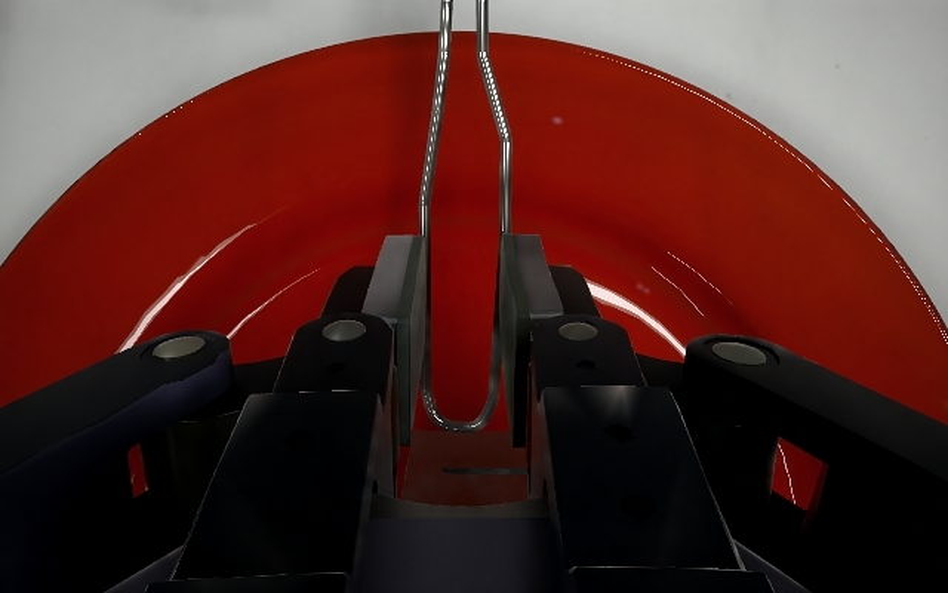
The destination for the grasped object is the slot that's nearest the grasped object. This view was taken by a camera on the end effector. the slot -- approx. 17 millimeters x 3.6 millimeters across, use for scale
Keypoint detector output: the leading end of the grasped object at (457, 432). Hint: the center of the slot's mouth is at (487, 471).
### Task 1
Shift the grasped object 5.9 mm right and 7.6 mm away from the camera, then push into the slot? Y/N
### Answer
No. That move goes the wrong way. Tilt the grasped object's back end 10 degrees away from the camera, pivoting on its leading end. Twist it 16 degrees counterclockwise, as seen from its back end. Move the grasped object 5.9 mm right and 7.6 mm toward the camera. Then guide it straight in.

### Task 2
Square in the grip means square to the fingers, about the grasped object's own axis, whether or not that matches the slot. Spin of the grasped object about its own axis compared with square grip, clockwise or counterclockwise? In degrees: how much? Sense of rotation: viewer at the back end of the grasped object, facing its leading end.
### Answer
Clockwise, 15 degrees
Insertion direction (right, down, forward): [-0.02, 1.00, 0.09]
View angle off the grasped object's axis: 64 degrees
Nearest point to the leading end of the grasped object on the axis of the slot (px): (488, 443)
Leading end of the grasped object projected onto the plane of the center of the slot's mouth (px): (456, 458)
